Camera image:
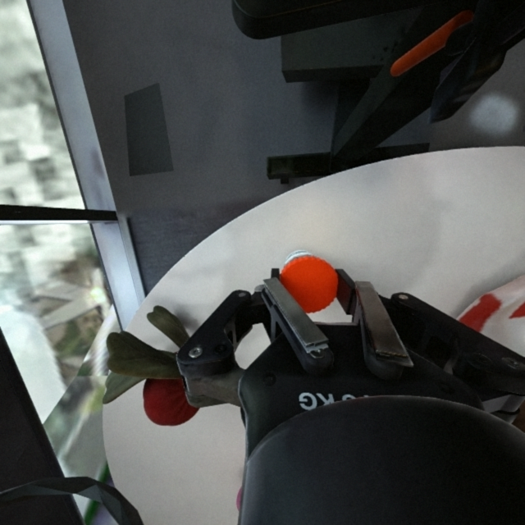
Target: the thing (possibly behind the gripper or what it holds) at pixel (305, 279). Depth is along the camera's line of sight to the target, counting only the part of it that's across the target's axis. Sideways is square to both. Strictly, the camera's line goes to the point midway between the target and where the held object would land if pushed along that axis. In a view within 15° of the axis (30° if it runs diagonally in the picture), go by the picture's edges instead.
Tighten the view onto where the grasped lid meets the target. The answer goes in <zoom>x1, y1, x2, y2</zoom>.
<zoom>250, 230, 350, 330</zoom>
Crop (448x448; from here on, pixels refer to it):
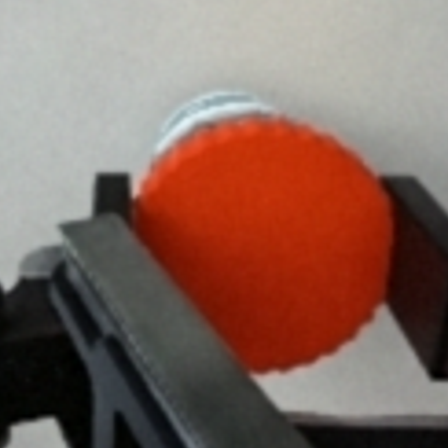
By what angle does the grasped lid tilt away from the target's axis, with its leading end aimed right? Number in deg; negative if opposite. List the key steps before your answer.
Leading end at (253, 242)
10 mm back along its center line: (262, 264)
If it were straight, that would be at (259, 260)
The difference has a component of 1.5 px right
At about 5.49 px/mm, that's 1.5 / 5.49 = 0.3 mm
Its back end leans asin(0.3 / 10) = 2° that way, so its leading end points left
Answer: -2
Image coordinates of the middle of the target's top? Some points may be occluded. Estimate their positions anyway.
(247, 222)
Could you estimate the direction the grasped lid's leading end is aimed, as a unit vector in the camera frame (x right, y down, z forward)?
[0.05, -0.31, 0.95]
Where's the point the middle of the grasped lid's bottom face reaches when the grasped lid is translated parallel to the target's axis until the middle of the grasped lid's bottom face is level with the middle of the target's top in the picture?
(249, 231)
